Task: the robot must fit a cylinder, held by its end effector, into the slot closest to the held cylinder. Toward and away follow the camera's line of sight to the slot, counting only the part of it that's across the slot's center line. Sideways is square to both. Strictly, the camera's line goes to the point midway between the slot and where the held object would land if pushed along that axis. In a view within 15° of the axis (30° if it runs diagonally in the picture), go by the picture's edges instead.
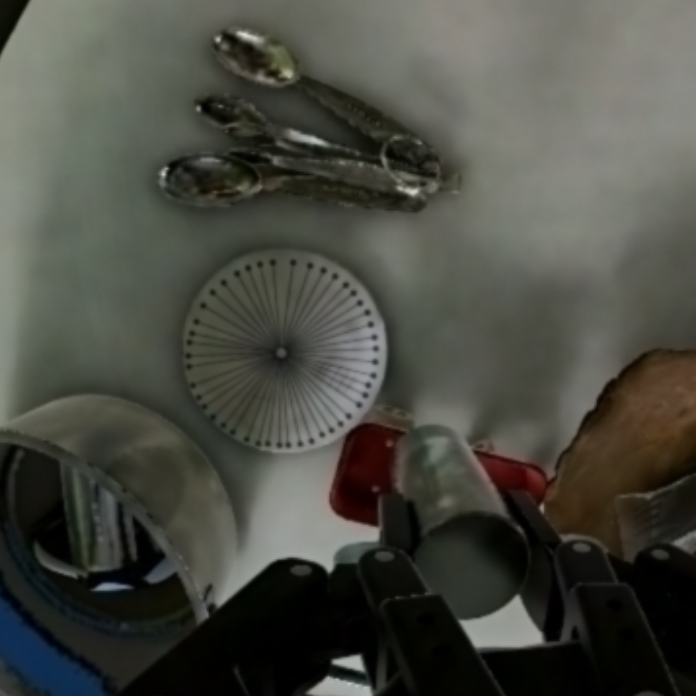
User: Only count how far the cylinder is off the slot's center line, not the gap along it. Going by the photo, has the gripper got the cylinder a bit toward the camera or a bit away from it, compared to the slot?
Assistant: A bit toward the camera, 29.6 mm.
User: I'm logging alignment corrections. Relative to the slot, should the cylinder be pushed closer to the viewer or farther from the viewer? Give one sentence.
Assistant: It should be pushed farther from the viewer.
